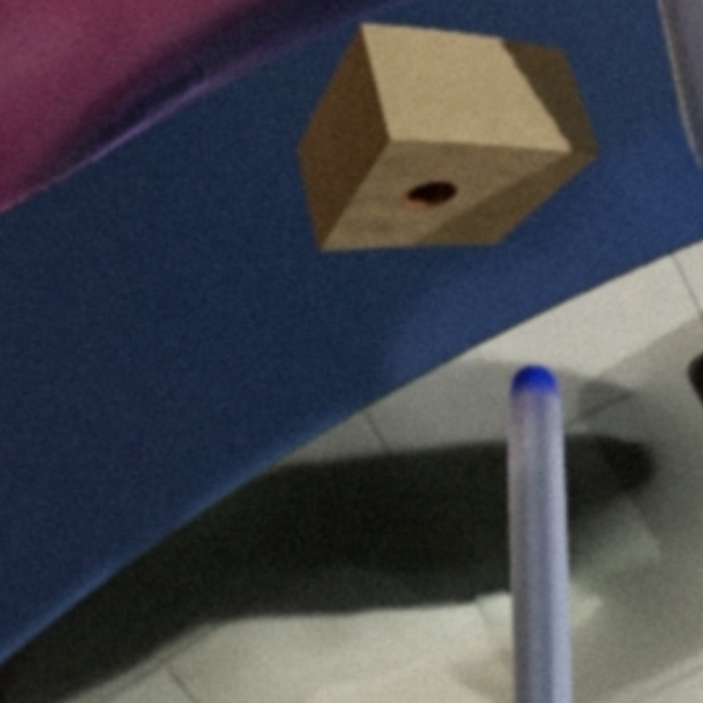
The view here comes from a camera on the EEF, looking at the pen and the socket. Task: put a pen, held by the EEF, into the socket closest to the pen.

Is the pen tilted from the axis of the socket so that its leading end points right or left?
right

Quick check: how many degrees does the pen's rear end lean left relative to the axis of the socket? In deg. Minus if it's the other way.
+11.6

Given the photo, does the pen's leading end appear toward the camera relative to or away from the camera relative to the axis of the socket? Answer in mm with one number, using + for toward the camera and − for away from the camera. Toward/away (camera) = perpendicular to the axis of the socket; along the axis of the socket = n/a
-6.4

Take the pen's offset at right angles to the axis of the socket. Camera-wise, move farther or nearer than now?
Nearer

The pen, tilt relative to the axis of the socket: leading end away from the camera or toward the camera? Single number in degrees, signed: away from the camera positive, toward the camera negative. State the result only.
+14.5
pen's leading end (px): [533, 372]
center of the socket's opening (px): [429, 195]
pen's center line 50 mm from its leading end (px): [541, 661]
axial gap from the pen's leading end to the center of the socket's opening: 35.3 mm
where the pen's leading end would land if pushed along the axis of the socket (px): [485, 197]
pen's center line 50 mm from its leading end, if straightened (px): [602, 652]
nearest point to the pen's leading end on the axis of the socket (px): [476, 377]
